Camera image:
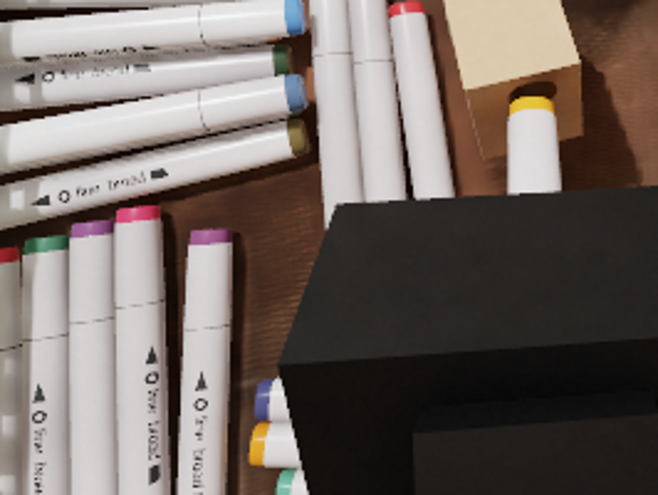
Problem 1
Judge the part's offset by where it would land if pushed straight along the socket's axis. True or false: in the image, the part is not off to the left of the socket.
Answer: False

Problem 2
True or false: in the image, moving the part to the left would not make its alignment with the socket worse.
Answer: False

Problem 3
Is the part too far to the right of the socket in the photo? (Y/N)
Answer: N

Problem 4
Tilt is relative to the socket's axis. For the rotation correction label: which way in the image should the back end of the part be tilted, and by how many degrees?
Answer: Right, 11°

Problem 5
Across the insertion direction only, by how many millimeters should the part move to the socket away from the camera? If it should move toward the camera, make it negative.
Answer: +4 mm
